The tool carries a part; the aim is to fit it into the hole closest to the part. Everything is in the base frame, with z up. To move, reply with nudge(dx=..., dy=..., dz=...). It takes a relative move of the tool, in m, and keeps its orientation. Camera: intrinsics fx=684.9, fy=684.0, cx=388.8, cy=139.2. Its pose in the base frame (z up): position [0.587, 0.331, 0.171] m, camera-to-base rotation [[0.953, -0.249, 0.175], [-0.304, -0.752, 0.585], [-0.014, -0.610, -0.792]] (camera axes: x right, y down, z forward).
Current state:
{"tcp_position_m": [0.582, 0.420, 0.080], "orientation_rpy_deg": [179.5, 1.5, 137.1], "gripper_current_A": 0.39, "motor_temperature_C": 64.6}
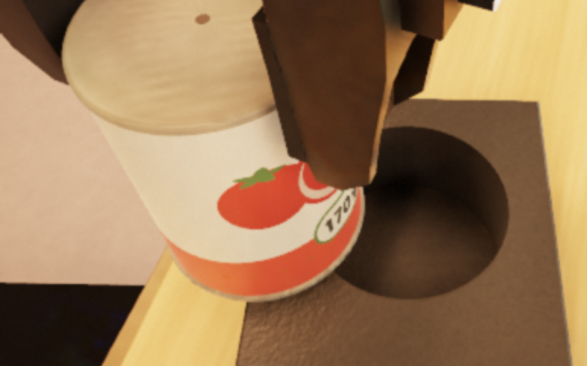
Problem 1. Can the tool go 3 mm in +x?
nudge(dx=0.003, dy=0.000, dz=0.000)
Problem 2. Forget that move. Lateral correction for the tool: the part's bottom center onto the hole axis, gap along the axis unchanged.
nudge(dx=0.032, dy=-0.007, dz=0.000)
